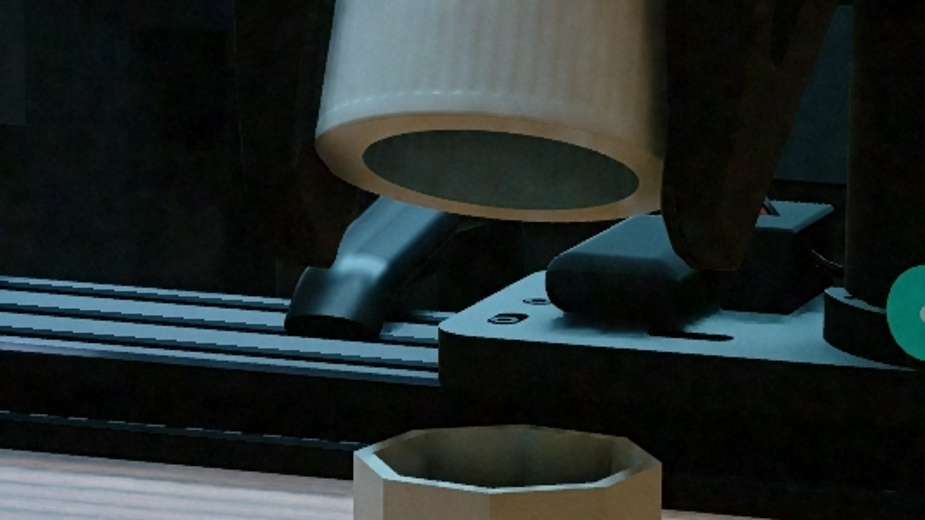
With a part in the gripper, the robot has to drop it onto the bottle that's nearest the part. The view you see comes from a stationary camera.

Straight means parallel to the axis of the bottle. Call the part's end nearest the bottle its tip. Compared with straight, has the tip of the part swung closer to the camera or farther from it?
closer
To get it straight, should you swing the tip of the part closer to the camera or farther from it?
farther
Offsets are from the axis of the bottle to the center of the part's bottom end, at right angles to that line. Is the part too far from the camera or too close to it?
Too far from the camera, by 5.0 mm.
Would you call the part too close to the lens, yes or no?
No
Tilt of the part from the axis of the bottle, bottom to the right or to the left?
Left
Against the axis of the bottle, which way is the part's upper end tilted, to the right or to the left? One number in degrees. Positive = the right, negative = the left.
+5
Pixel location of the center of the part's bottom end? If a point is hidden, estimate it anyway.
(501, 171)
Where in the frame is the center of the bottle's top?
(507, 457)
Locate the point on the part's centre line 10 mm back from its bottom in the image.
(512, 50)
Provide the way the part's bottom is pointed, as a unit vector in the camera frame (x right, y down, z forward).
[-0.08, 0.97, -0.21]
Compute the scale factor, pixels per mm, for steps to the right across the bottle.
12.6
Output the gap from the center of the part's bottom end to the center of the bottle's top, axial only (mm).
22.2 mm
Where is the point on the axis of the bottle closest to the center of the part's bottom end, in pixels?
(510, 181)
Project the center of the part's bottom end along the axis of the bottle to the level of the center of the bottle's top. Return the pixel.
(498, 443)
